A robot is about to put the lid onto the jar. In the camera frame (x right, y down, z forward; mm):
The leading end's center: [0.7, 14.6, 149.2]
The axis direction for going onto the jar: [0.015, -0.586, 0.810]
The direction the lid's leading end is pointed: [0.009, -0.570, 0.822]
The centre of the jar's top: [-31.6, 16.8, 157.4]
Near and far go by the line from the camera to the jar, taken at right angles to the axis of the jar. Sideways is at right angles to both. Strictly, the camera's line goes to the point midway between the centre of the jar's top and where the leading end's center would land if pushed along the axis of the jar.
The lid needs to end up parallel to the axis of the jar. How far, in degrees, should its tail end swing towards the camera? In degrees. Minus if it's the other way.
-1

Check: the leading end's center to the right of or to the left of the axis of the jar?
right

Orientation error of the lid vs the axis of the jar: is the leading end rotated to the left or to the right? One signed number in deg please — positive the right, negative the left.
0

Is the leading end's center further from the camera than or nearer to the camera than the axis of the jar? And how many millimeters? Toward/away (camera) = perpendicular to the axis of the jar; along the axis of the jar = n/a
12 mm nearer
